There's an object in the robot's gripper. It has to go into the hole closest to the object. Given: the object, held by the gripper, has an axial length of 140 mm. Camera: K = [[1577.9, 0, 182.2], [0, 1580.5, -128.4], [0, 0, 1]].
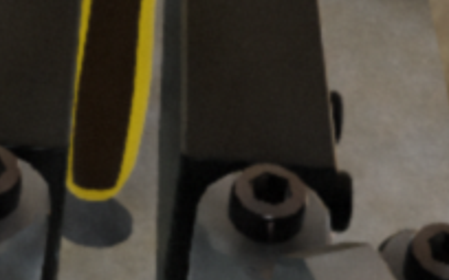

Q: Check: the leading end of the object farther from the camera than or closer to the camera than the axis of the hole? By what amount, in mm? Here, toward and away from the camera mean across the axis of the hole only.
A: Farther, 3.4 mm
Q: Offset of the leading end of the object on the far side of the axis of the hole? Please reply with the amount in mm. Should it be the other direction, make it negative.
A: 3.4
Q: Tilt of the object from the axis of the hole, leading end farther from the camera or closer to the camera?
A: Farther
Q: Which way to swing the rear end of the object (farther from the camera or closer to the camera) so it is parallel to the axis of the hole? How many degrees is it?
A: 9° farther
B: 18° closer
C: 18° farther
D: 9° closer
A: A
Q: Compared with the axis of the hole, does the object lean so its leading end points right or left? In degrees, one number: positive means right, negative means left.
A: 6
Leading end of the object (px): (92, 192)
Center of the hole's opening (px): (90, 218)
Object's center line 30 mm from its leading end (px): (109, 52)
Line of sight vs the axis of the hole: 43°
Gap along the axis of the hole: 1.3 mm
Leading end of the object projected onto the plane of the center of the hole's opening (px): (90, 199)
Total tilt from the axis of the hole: 11°
